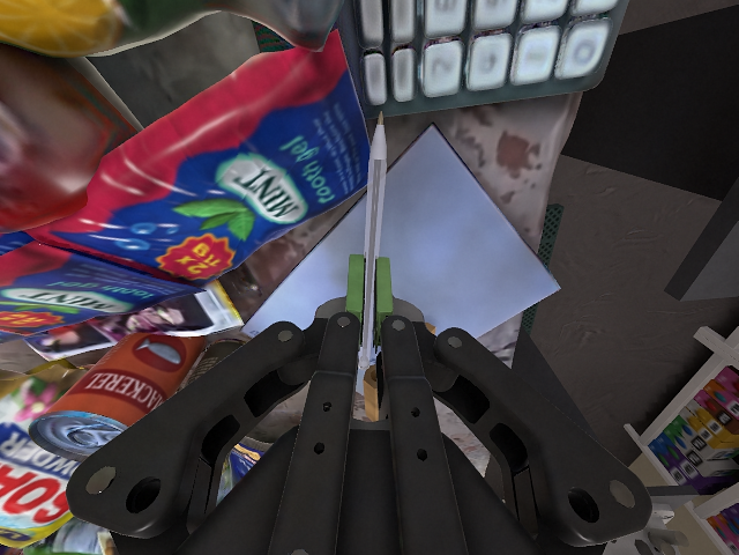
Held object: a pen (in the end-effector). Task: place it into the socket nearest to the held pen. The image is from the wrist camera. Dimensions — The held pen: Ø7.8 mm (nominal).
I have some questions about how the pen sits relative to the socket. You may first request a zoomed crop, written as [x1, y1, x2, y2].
[310, 310, 430, 430]
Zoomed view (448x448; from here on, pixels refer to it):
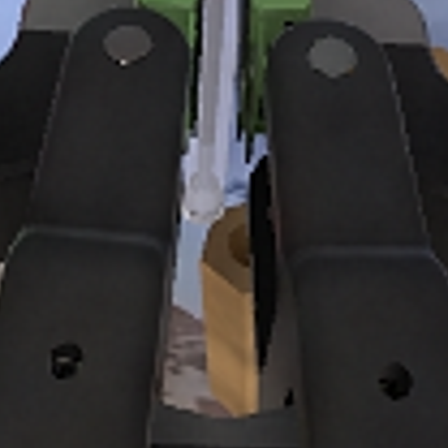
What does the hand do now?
Tilt the pen's tail end 5 degrees left, pivoting on its leading end. Move the pen 9 mm right and 5 mm closer to the camera. Then guide it straight in.
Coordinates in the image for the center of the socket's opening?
(255, 243)
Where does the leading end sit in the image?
(202, 208)
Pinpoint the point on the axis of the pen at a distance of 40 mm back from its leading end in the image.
(213, 40)
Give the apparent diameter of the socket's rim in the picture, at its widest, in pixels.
54 px
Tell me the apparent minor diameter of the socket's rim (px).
48 px
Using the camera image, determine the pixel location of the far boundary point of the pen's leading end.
(201, 189)
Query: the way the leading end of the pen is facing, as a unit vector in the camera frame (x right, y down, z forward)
[-0.06, 0.83, 0.56]
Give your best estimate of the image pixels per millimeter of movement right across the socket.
5.8
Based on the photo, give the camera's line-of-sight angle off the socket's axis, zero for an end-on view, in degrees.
35 degrees
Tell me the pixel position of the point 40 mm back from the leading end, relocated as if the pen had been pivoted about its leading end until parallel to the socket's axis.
(189, 41)
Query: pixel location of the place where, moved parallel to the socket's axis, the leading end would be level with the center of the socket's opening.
(203, 223)
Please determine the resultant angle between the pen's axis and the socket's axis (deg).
5 degrees
